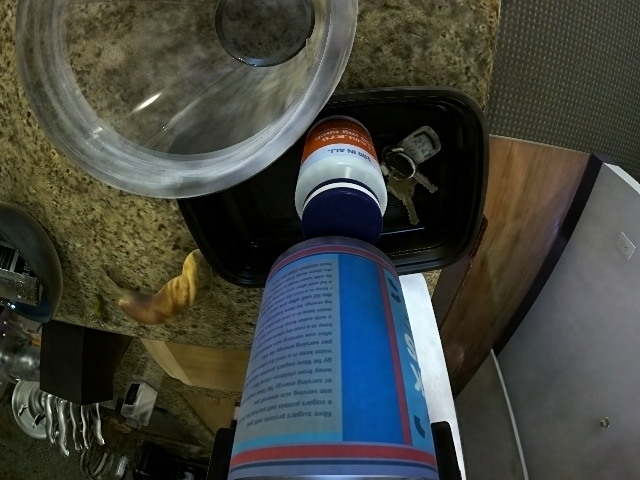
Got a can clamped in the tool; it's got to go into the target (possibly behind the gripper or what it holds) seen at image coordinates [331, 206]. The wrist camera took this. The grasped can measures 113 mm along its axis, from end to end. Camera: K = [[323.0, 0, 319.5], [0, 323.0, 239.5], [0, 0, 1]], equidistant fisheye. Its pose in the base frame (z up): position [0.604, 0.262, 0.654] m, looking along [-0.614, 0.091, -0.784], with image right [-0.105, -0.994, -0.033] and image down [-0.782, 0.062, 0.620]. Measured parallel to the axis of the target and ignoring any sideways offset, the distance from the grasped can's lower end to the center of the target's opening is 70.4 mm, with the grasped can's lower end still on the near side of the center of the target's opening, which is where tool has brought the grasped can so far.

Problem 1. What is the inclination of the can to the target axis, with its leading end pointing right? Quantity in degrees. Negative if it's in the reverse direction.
-1
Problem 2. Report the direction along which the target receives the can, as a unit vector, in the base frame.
[0.00, 0.00, -1.00]
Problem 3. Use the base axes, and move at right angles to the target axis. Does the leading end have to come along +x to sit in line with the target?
Yes
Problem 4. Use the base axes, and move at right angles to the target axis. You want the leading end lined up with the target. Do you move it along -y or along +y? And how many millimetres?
0 mm
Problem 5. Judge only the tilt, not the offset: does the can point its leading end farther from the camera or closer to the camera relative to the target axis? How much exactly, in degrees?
4° farther
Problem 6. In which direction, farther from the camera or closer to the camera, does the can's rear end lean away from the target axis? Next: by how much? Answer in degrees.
4° closer
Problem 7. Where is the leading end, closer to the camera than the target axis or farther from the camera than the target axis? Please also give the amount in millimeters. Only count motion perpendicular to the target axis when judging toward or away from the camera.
9 mm farther
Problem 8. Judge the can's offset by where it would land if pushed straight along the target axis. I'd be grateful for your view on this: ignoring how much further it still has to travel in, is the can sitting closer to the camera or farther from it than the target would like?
farther
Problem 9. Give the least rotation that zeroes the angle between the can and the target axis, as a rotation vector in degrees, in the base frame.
[-1, -4, 0]
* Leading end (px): (333, 289)
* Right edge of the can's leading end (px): (397, 288)
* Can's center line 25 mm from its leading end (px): (333, 324)
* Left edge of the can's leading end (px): (267, 288)
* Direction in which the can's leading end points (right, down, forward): [0.02, -0.57, 0.82]
